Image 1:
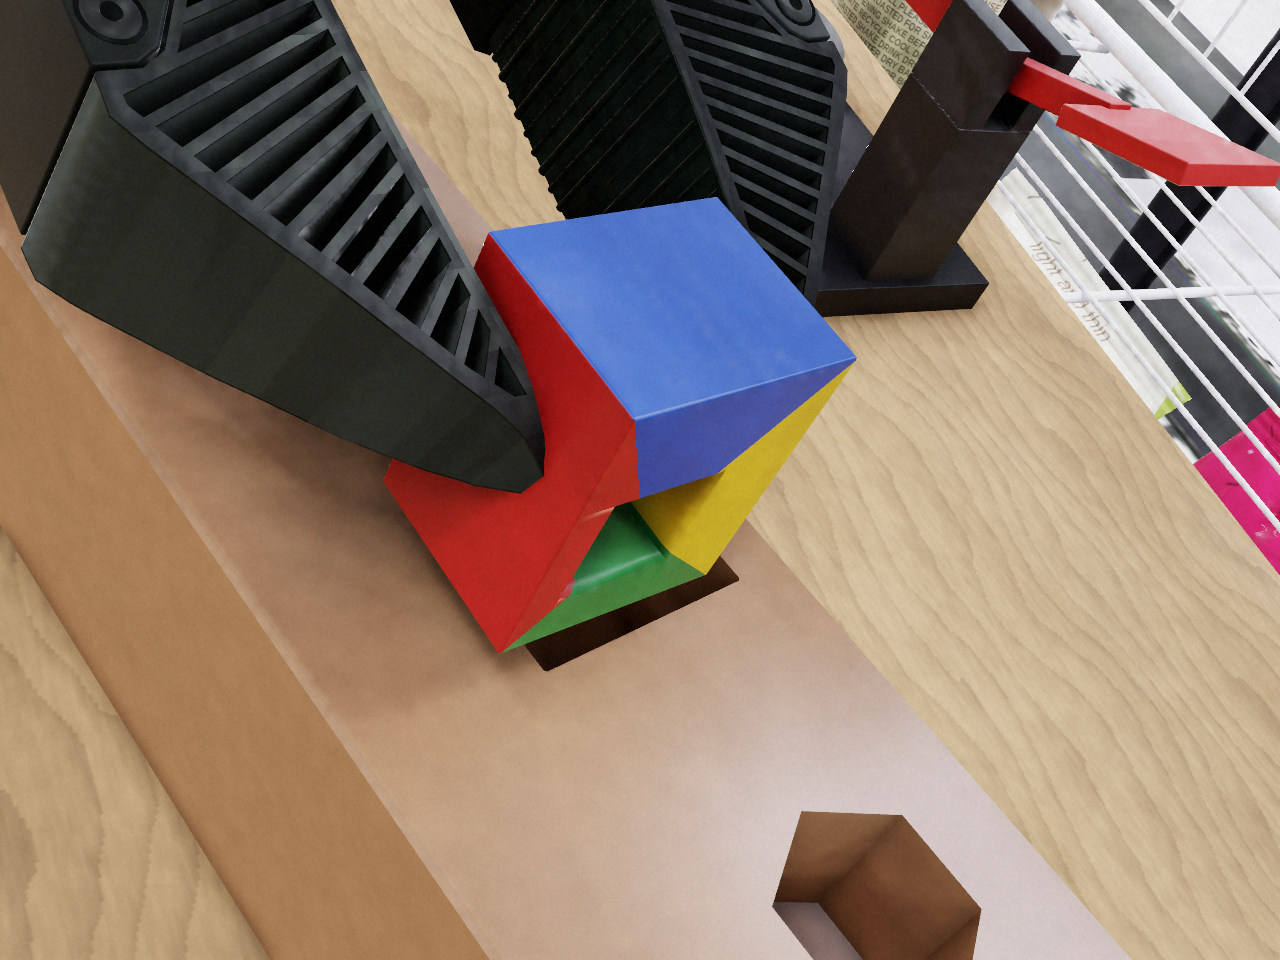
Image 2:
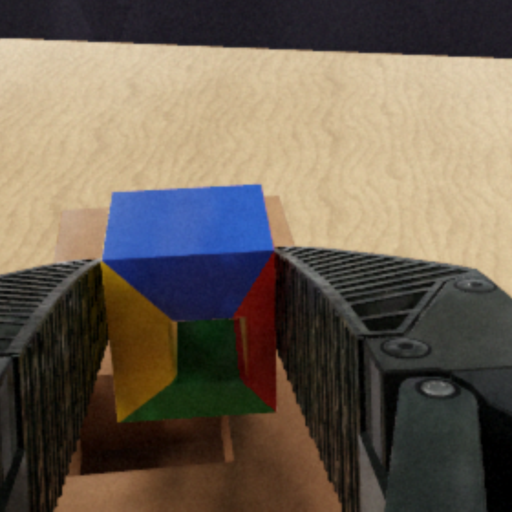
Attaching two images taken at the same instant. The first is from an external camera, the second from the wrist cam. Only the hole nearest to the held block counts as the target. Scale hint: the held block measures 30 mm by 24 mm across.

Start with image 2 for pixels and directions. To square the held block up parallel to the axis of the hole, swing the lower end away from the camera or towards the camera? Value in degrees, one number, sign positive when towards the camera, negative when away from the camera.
-1

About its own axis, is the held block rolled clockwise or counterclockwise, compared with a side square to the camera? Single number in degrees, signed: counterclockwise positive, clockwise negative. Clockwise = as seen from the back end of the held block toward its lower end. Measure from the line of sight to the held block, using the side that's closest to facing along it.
-1

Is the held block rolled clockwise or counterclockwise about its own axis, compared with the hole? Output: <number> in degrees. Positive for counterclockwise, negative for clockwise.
-3

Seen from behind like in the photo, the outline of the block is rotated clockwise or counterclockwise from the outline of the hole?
clockwise

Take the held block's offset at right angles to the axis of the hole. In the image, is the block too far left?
No

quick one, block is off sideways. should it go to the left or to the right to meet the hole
to the left

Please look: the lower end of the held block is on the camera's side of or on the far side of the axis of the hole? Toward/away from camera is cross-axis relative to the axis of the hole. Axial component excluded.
Far side

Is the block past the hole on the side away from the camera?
Yes
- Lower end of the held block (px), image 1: (548, 529)
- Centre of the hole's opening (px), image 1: (582, 542)
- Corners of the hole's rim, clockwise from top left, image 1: (414, 501), (614, 432), (740, 579), (545, 672)
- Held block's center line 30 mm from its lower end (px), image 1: (655, 340)
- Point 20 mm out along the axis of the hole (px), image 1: (643, 429)
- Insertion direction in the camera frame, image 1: [-0.36, 0.65, 0.67]
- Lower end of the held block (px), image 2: (196, 374)
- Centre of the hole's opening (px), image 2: (148, 416)
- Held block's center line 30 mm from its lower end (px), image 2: (188, 246)
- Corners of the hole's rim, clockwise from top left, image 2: (73, 377), (220, 365), (234, 461), (63, 477)
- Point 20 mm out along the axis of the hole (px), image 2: (142, 337)
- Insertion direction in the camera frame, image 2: [0.02, 0.93, 0.37]
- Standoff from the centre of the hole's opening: 9 mm
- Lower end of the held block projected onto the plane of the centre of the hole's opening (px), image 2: (197, 407)
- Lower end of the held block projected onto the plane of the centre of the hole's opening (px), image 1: (524, 576)

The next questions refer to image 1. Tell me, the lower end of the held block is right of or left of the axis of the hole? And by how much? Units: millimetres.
Left, 4 mm

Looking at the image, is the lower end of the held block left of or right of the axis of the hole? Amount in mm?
Left, 4 mm
